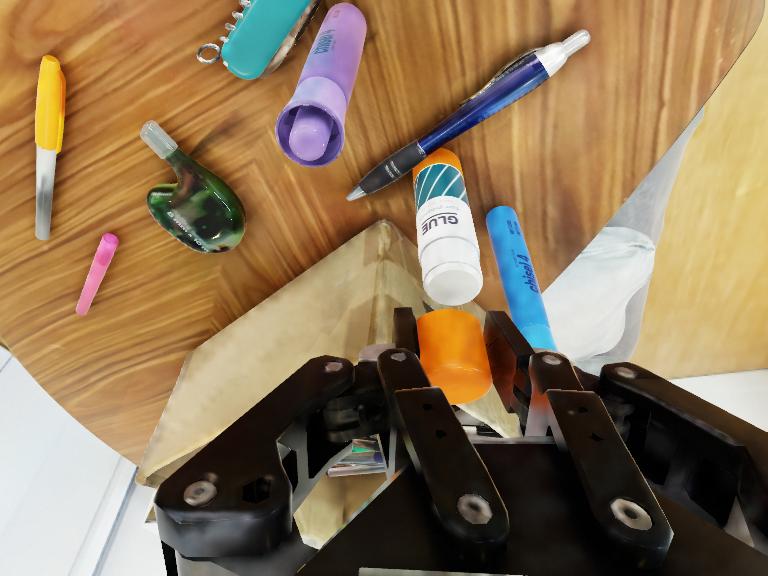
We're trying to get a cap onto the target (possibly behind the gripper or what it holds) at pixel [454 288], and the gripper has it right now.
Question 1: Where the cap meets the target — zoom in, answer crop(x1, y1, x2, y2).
crop(340, 210, 550, 420)
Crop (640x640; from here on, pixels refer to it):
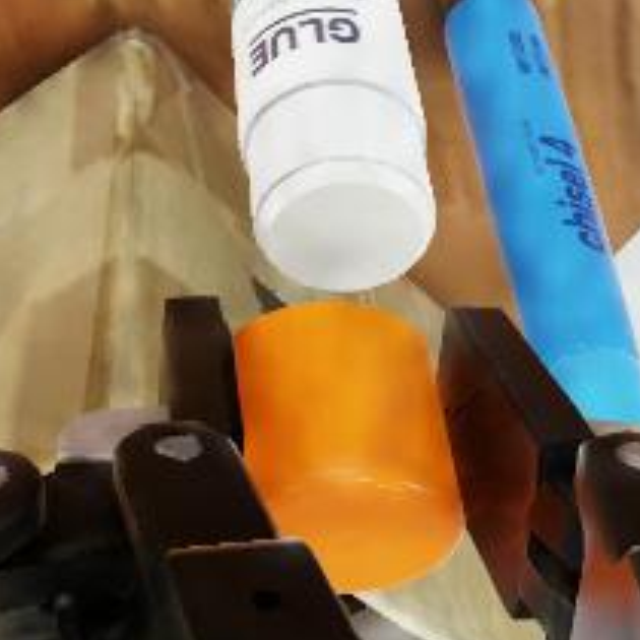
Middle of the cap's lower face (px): (322, 368)
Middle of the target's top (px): (347, 239)
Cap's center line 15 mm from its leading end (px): (333, 467)
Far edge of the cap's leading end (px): (330, 429)
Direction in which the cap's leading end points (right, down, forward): [0.01, -0.73, 0.68]
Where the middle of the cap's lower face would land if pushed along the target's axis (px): (312, 269)
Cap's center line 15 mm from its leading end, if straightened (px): (331, 463)
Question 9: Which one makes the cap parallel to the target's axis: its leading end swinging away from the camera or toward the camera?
Away
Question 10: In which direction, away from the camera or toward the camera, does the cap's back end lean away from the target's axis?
Away
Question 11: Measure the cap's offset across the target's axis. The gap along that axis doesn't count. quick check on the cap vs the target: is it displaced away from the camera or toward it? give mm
away from the camera, 5 mm
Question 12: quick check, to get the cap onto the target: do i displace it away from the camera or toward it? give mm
toward the camera, 5 mm
